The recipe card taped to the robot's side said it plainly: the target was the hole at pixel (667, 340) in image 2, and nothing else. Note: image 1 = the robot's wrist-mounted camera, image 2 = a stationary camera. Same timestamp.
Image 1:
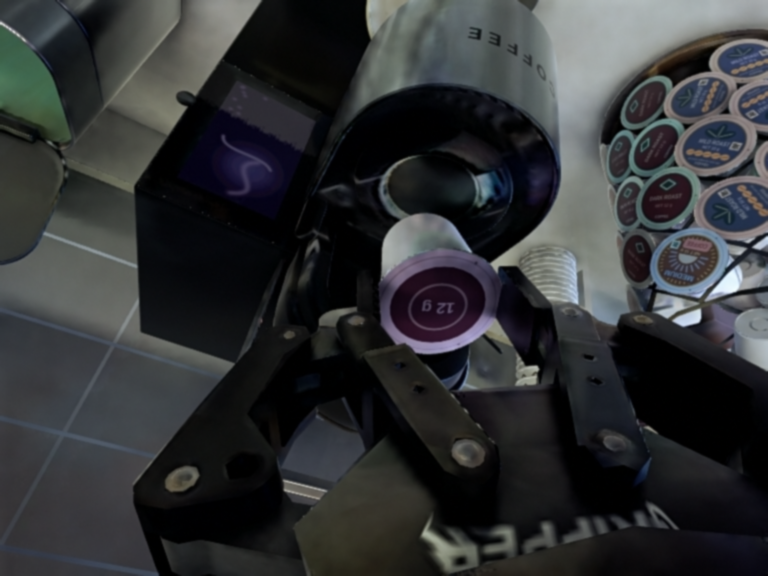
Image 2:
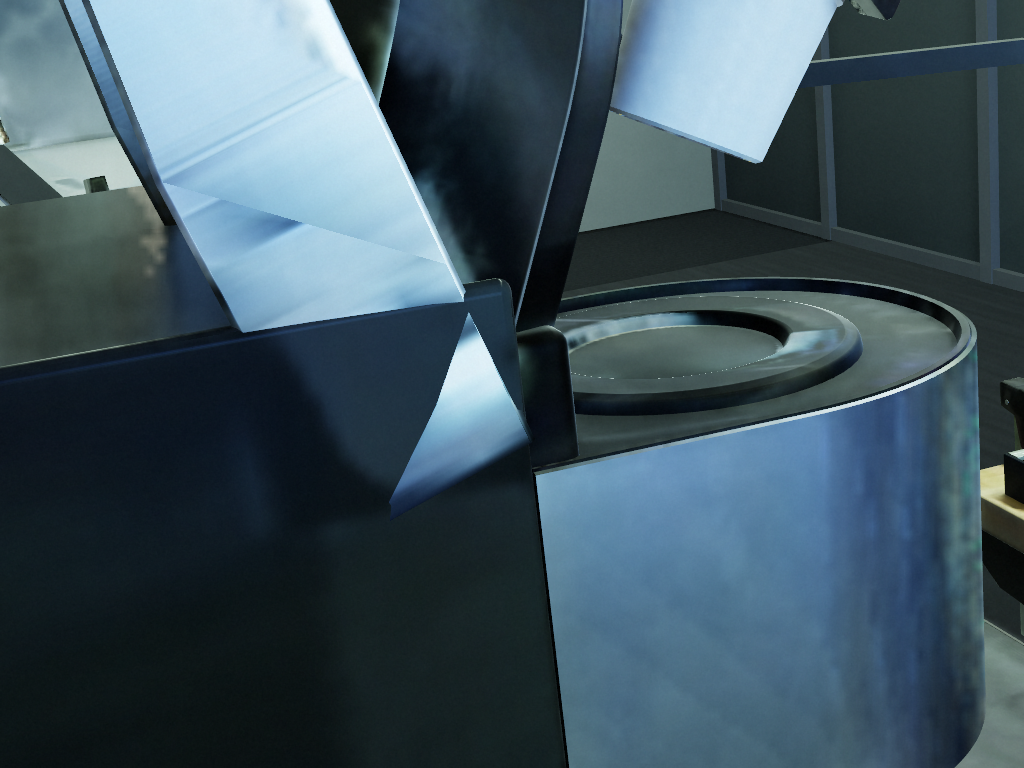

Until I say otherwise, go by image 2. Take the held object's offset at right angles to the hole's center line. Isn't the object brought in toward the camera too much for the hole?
No
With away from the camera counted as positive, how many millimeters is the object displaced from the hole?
7.3 mm
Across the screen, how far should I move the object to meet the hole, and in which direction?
6.7 mm to the left
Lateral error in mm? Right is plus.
6.7 mm
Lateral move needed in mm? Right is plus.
-6.7 mm
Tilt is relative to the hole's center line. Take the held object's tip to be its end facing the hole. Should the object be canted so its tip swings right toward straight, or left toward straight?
Right
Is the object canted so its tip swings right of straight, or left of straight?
Left
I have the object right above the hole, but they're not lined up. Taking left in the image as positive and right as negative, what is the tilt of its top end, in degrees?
-25°
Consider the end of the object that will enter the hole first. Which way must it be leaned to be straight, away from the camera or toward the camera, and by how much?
Away from the camera, 8°
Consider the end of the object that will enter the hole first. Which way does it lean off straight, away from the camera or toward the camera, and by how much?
Toward the camera, 8°
